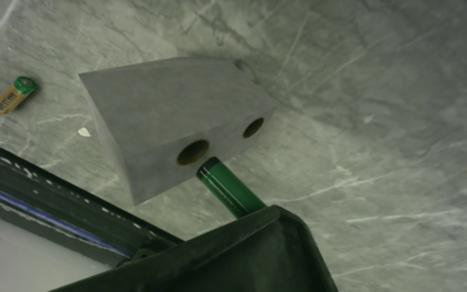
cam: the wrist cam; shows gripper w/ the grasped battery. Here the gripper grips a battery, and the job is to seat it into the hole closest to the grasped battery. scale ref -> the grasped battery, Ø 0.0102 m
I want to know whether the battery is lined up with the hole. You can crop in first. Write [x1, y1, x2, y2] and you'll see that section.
[140, 130, 290, 280]
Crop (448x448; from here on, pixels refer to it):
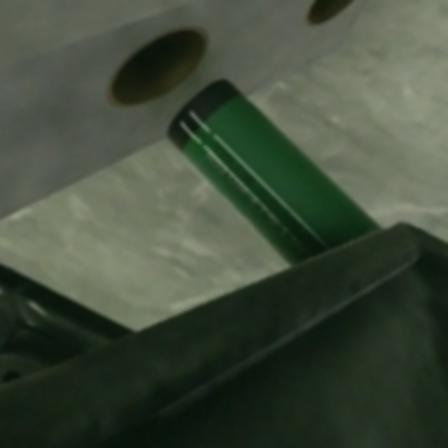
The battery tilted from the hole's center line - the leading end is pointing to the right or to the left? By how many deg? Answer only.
8° left
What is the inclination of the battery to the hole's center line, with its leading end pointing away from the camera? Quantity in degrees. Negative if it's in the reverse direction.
-6
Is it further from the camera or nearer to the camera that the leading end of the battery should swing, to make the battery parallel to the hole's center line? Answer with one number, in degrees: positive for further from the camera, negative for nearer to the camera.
6
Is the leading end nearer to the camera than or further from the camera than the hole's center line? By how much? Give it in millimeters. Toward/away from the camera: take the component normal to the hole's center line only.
7 mm further
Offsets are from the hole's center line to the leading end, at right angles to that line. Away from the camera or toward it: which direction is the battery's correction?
Toward the camera.
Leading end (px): (194, 106)
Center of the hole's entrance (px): (160, 68)
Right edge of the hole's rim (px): (203, 37)
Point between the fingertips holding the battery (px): (320, 253)
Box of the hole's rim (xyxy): [111, 30, 204, 103]
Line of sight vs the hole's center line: 63°
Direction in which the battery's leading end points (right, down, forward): [-0.72, -0.66, 0.22]
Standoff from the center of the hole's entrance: 3 mm
